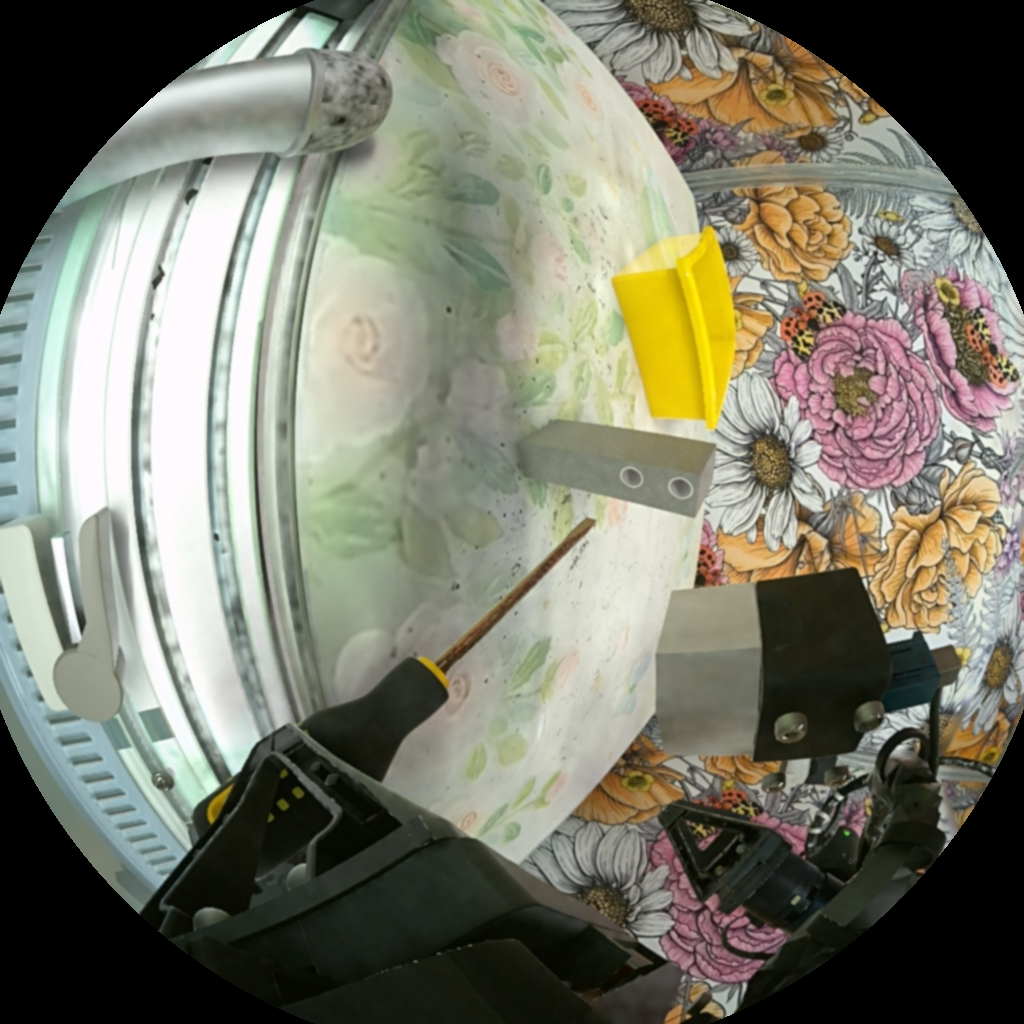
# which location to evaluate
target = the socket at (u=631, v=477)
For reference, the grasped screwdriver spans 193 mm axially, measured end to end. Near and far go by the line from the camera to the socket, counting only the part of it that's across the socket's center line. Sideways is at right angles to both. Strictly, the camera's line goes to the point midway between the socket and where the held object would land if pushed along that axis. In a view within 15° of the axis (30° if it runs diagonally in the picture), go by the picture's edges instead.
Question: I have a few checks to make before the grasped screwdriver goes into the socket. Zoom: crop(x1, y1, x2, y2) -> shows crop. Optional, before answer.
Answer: crop(530, 450, 650, 570)
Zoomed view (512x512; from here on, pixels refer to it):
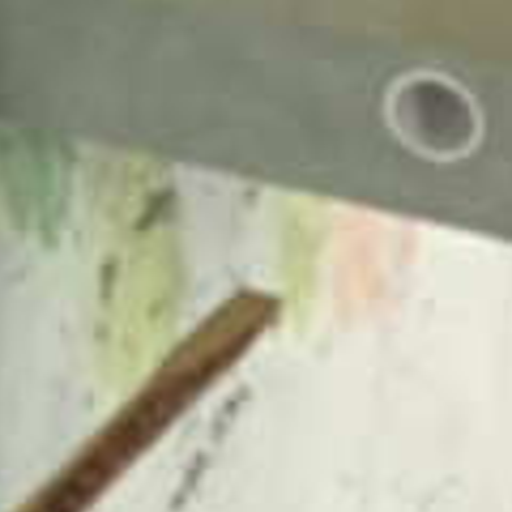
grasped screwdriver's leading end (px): [263, 295]
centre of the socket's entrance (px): [433, 116]
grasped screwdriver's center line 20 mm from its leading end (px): [166, 395]
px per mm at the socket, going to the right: 8.4
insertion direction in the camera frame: [0.61, -0.49, 0.62]
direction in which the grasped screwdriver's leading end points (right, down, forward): [0.62, -0.48, 0.62]
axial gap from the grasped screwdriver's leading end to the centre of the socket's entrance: 33 mm
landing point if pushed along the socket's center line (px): [387, 160]

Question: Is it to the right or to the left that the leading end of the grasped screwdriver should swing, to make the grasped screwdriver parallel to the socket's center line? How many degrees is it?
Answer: left, 1 deg

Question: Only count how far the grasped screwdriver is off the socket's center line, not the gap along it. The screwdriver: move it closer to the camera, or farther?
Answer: Closer
